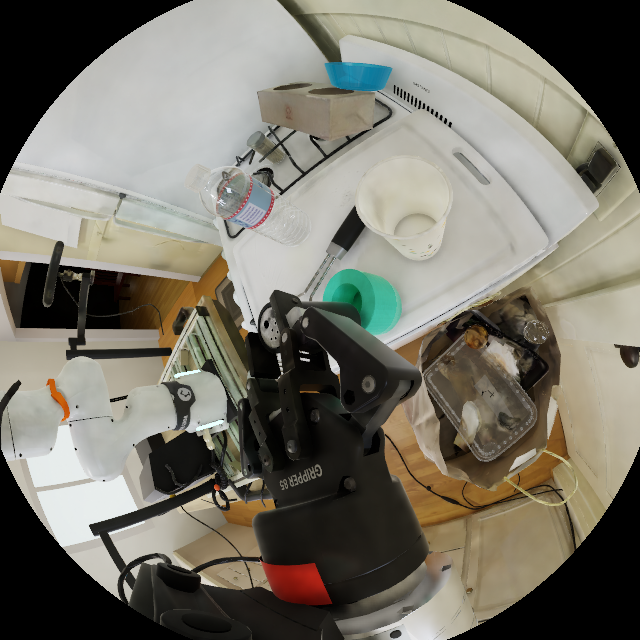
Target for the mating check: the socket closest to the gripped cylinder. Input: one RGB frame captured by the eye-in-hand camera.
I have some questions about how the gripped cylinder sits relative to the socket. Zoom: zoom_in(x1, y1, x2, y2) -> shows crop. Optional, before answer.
zoom_in(210, 180, 410, 380)
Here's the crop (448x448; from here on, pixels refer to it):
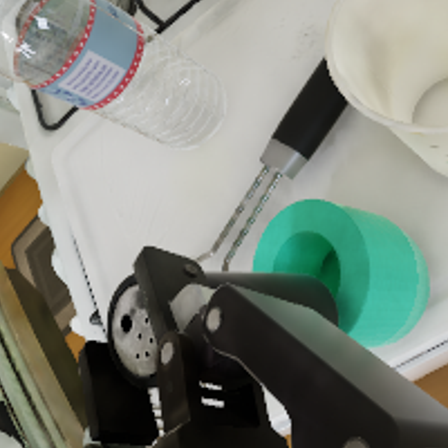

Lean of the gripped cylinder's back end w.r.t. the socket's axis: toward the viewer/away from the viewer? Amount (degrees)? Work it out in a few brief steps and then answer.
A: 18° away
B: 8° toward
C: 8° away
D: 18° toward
Leading end at [300, 318]
50 mm back along its center line: [227, 324]
If it were straight, that would be at [215, 319]
The difference has a component of 11.4 px toward the viewer
At about 1.71 px/mm, that's 11.4 / 1.71 = 6.7 mm
Its back end leans asin(6.7 / 50) = 8° that way, so its leading end points away from the viewer
So: B

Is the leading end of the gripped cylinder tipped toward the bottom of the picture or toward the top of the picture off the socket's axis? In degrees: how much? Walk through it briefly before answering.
Leading end at [300, 318]
50 mm back along its center line: [227, 324]
If it were straight, that would be at [215, 319]
The difference has a component of 3.6 px toward the bottom of the picture
At about 2.63 px/mm, that's 3.6 / 2.63 = 1.4 mm
Its back end leans asin(1.4 / 50) = 2° that way, so its leading end points toward the top of the picture
So: Up, 2°

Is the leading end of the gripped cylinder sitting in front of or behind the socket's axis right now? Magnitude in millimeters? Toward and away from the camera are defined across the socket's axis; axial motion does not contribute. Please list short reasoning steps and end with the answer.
Leading end at [300, 318], socket at [304, 276]
Gap along the axis ≈ 6.1 mm
Pushed straight in, it lands at [309, 318]
Its miss has a component of 6.9 px toward the viewer
Scale that way ≈ 1.65 px/mm
Offset = 6.9 / 1.65 = 4.2 mm
So: In front, 4.2 mm
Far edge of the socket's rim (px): [271, 276]
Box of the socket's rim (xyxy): [271, 231, 340, 321]
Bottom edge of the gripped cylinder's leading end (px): [300, 363]
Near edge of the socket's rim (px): [340, 276]
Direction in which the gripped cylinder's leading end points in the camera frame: [0.63, -0.04, 0.77]
